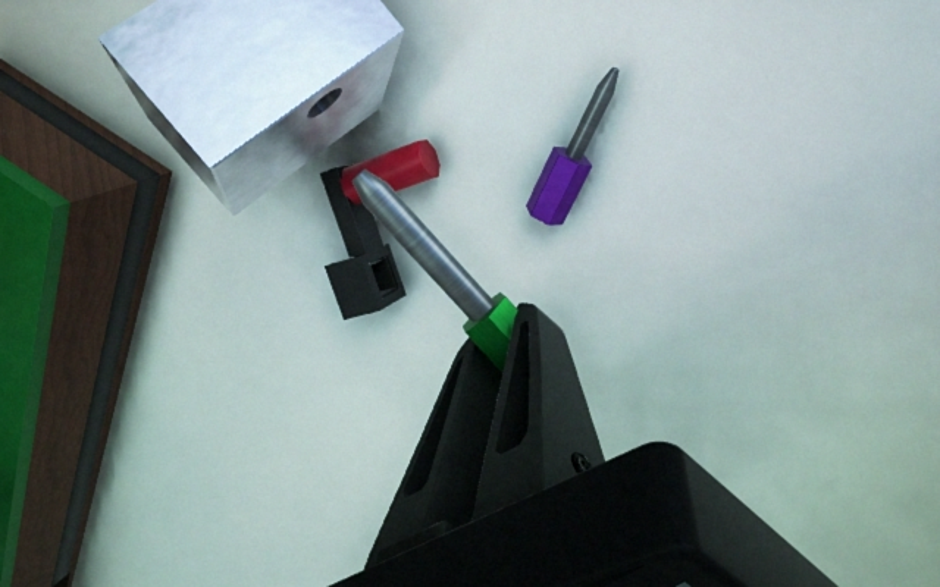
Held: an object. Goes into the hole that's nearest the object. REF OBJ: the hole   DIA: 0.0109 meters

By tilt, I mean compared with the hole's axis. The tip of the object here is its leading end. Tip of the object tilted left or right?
Left

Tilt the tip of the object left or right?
Right

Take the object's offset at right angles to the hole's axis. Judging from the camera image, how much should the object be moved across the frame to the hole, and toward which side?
5.0 mm toward the right

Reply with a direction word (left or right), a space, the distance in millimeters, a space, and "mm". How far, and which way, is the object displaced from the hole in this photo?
left 5.0 mm

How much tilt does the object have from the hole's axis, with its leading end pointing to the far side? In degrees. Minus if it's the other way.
-5.6

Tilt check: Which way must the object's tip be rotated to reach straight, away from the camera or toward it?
The tip must be rotated 5.6° away from the camera.

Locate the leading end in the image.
[358, 174]

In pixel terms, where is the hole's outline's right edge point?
[341, 89]

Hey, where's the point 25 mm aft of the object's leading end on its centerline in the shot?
[426, 249]

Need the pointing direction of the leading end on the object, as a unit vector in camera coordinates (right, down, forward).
[-0.66, -0.73, -0.18]

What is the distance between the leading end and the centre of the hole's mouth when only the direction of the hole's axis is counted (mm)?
18.7 mm

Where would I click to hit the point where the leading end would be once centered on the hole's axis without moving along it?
[374, 162]

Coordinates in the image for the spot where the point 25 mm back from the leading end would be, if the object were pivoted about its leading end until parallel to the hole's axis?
[423, 252]

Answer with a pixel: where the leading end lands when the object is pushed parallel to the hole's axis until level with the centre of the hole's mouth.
[308, 115]
